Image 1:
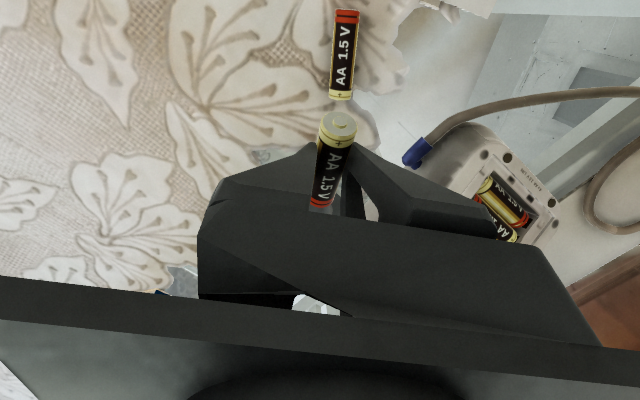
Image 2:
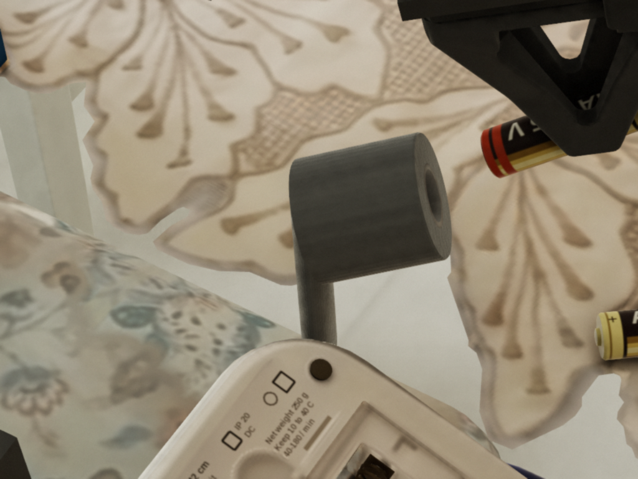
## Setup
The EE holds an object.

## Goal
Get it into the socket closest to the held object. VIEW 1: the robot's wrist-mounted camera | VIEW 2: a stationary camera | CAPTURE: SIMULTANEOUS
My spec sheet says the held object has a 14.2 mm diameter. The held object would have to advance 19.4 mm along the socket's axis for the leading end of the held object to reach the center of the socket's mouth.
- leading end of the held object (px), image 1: [319, 196]
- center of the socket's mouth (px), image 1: [316, 207]
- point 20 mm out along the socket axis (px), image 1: [322, 182]
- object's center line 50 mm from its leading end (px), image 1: [340, 121]
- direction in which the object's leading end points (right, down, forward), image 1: [-0.16, 0.55, 0.82]
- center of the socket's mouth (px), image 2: [433, 195]
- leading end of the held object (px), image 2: [489, 155]
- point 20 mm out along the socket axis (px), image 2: [502, 181]
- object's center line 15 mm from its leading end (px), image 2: [539, 137]
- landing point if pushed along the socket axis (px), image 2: [422, 169]
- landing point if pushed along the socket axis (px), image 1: [313, 221]

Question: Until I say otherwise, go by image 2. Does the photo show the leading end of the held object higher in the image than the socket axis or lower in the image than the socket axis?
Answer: higher

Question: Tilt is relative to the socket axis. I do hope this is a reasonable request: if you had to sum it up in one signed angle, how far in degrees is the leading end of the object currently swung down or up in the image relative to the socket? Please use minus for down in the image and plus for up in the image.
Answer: -7°

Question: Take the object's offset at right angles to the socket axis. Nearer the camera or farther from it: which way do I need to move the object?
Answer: Farther from it.

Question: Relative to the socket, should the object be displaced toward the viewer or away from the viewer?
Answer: Away from the viewer

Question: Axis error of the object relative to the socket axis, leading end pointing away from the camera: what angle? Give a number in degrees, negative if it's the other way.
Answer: 7
